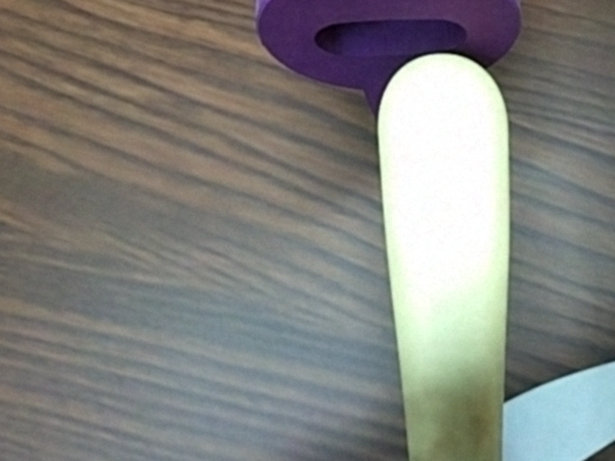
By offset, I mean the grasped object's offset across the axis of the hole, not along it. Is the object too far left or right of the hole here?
right

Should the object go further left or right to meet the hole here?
left

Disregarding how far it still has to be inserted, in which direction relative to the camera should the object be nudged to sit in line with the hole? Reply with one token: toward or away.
toward
